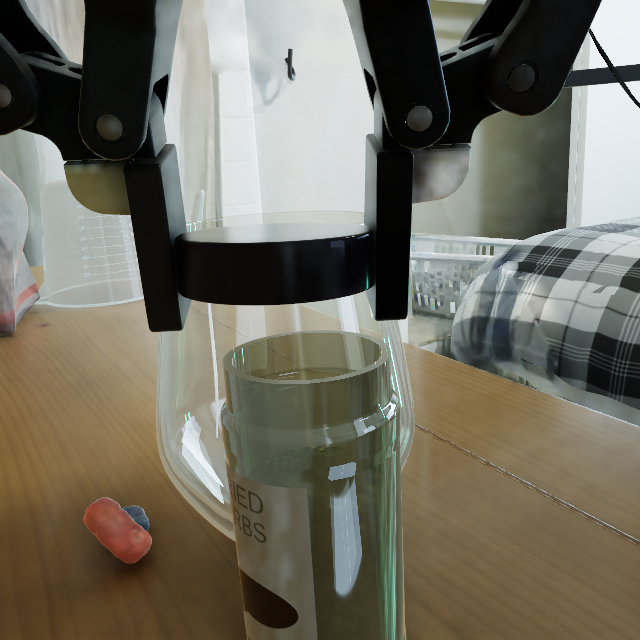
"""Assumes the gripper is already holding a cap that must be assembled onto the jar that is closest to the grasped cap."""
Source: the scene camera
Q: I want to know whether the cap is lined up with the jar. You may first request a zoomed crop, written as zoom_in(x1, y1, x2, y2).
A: zoom_in(120, 200, 450, 530)
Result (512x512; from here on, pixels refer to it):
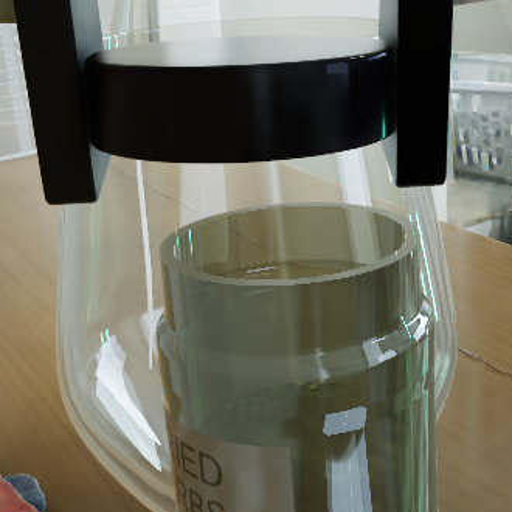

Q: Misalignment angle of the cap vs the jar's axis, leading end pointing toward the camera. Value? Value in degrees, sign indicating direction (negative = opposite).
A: 1

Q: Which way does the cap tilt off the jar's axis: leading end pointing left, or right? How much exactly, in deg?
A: left, 1 degree

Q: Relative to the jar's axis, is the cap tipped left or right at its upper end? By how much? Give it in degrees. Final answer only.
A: right, 1 degree
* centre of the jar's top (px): (289, 238)
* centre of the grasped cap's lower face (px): (245, 131)
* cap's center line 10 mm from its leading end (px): (241, 62)
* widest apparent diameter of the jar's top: 260 px
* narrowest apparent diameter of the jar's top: 81 px
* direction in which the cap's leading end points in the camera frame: [0.03, 0.97, 0.24]
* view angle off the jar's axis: 72 degrees
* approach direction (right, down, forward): [0.06, 0.96, 0.26]
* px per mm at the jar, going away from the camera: 2.1
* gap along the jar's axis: 16.1 mm
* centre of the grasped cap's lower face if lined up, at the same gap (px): (282, 132)
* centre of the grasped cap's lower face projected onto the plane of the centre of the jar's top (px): (253, 236)
